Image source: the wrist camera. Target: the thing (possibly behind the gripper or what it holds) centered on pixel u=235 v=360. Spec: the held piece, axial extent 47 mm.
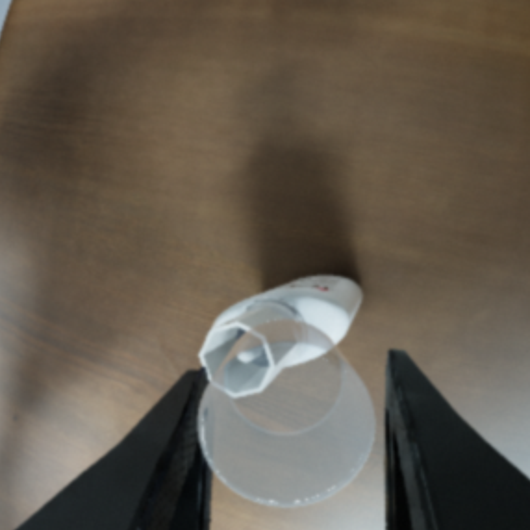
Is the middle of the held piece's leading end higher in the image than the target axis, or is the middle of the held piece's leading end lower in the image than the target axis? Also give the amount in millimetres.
higher, 3.3 mm

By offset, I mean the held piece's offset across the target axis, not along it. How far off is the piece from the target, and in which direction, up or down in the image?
3.3 mm up

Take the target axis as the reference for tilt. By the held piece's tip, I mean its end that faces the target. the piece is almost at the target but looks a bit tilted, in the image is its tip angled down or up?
its tip is angled down.

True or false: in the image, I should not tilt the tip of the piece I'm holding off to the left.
True

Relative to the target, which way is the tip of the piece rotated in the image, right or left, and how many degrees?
Left, 14 degrees

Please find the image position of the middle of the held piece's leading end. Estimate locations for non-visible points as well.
[284, 378]

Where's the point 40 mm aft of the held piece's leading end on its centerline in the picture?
[286, 420]

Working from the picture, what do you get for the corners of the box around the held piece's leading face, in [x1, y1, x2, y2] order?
[224, 318, 345, 435]

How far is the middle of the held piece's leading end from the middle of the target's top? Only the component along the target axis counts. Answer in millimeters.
25.9 mm

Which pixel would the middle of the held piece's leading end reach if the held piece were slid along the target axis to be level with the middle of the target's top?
[304, 355]

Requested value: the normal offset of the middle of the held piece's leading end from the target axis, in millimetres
22.6 mm
